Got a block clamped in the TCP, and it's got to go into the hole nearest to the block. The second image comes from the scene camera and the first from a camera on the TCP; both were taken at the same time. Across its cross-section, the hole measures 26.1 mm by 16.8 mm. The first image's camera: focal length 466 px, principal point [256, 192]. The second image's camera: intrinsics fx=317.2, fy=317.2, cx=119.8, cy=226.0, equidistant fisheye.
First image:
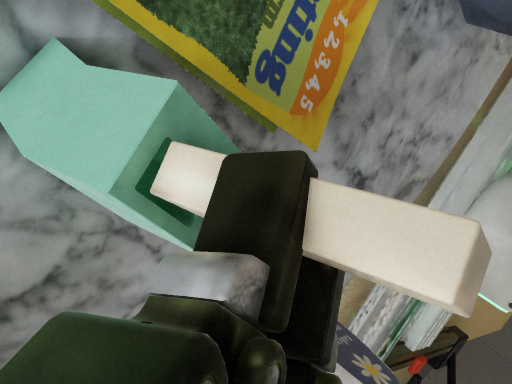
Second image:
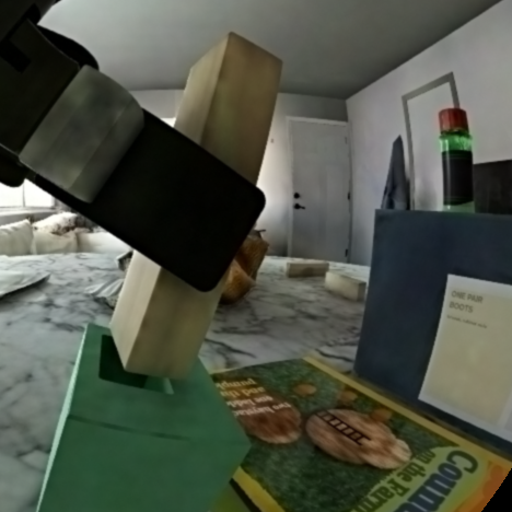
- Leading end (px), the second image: [143, 352]
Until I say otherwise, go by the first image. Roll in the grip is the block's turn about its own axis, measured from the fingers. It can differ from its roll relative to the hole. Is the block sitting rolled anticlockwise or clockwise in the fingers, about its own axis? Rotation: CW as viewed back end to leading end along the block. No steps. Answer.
Anticlockwise
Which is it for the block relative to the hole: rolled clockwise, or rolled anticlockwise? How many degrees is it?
Anticlockwise, 9°
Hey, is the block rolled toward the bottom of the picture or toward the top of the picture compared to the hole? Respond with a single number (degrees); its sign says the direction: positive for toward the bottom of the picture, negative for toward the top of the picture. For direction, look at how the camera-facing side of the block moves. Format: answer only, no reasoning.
9
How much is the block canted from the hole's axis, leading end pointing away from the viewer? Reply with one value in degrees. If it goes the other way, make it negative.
-1
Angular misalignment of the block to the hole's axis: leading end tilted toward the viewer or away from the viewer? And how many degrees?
Toward, 1°
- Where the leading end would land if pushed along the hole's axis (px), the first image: [181, 178]
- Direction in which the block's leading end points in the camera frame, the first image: [-0.78, -0.24, 0.58]
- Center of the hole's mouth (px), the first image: [179, 185]
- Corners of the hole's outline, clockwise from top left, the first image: [167, 135], [216, 181], [189, 228], [133, 188]
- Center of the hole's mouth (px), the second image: [133, 361]
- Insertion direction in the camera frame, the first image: [-0.76, -0.25, 0.59]
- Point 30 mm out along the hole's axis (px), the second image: [170, 245]
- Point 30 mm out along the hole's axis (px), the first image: [259, 214]
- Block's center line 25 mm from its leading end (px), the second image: [177, 257]
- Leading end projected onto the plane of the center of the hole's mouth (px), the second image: [140, 361]
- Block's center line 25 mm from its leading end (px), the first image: [257, 204]
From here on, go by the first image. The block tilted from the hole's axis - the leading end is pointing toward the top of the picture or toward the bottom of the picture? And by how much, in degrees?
Down, 1°
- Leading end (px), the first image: [188, 181]
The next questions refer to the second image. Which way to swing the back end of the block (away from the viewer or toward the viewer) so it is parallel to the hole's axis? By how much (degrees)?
Away, 1°
